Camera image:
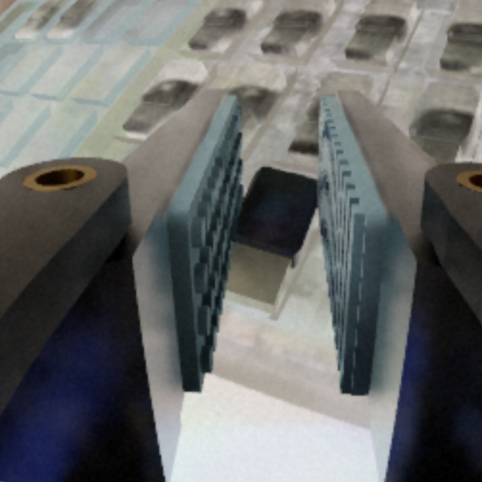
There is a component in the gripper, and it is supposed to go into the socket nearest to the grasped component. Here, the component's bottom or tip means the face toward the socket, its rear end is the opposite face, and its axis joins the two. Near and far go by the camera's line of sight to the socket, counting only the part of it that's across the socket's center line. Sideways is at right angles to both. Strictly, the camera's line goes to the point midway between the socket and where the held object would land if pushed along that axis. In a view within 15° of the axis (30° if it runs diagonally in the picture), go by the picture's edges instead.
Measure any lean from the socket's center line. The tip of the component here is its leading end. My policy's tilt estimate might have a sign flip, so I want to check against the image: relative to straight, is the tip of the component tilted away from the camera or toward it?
The tip is tilted away from the camera.
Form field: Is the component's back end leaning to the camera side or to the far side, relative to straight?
The back end leans 11° to the camera side.
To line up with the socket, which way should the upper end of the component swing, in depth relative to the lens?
Away from the lens
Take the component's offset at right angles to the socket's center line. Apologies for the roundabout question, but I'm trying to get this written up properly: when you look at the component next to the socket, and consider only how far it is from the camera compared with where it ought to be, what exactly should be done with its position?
Move it farther from the camera
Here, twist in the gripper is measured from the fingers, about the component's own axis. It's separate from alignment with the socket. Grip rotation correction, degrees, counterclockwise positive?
+18°
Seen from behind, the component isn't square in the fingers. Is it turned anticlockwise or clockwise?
clockwise
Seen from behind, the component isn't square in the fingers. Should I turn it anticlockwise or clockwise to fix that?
anticlockwise
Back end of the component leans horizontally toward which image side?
Right
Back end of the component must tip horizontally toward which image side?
Left
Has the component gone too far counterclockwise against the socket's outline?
Yes
